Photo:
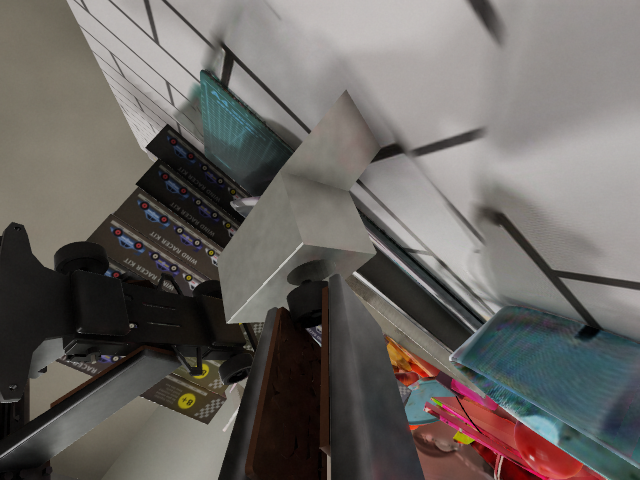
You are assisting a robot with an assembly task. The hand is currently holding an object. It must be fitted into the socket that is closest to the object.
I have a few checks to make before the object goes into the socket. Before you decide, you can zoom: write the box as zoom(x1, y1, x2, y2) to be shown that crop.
zoom(250, 240, 370, 360)
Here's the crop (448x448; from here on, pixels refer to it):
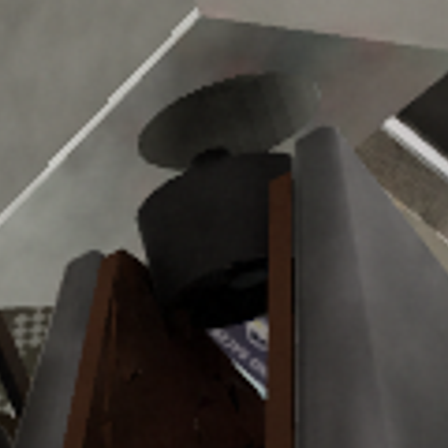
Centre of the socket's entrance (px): [230, 124]
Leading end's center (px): [211, 158]
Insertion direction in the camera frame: [-0.29, -0.81, 0.51]
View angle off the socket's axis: 64°
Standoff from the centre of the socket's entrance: 2.7 mm
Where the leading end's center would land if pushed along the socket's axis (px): [203, 133]
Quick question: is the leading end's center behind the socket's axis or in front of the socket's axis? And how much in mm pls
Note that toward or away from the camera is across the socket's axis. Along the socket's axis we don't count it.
0.1 mm behind
